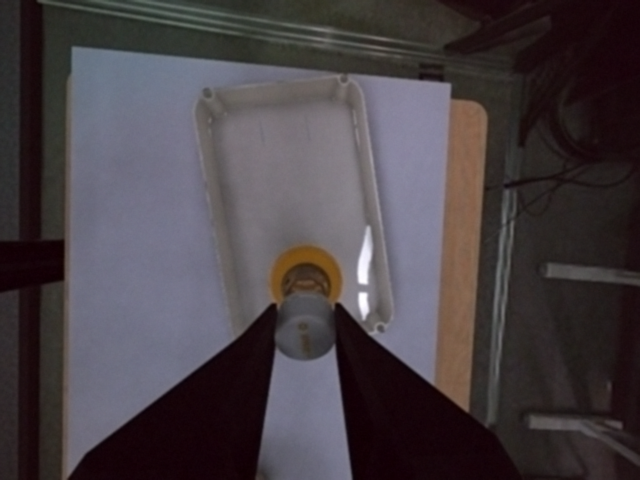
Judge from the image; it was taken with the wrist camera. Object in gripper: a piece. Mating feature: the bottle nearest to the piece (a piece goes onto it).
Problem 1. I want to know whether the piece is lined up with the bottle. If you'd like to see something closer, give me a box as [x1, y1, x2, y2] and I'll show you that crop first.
[260, 250, 380, 370]
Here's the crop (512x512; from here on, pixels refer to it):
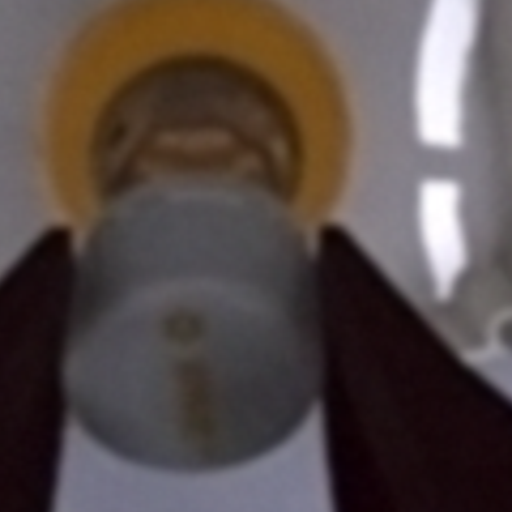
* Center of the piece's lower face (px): [196, 266]
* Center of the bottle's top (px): [196, 203]
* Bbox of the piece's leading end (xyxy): [78, 171, 313, 351]
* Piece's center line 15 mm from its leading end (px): [194, 359]
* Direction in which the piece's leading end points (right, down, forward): [-0.05, -0.41, 0.91]
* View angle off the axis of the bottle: 17.3°
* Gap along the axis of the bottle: 8.8 mm
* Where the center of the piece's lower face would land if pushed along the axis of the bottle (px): [196, 243]
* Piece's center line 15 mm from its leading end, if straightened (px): [196, 315]
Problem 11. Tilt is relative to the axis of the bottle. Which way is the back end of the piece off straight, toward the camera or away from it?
Away from the camera, by 22.2°.
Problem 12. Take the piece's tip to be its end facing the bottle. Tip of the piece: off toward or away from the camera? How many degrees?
Toward, 22.2°
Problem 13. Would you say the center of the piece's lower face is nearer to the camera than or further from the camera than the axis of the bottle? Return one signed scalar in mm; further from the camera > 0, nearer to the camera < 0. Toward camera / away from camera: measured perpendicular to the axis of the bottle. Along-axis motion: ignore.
5.7
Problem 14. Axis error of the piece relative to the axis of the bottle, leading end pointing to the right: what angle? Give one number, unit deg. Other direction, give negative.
0.7
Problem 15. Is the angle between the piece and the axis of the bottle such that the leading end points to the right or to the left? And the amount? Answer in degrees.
Right, 0.7°
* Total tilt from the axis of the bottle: 22.2°
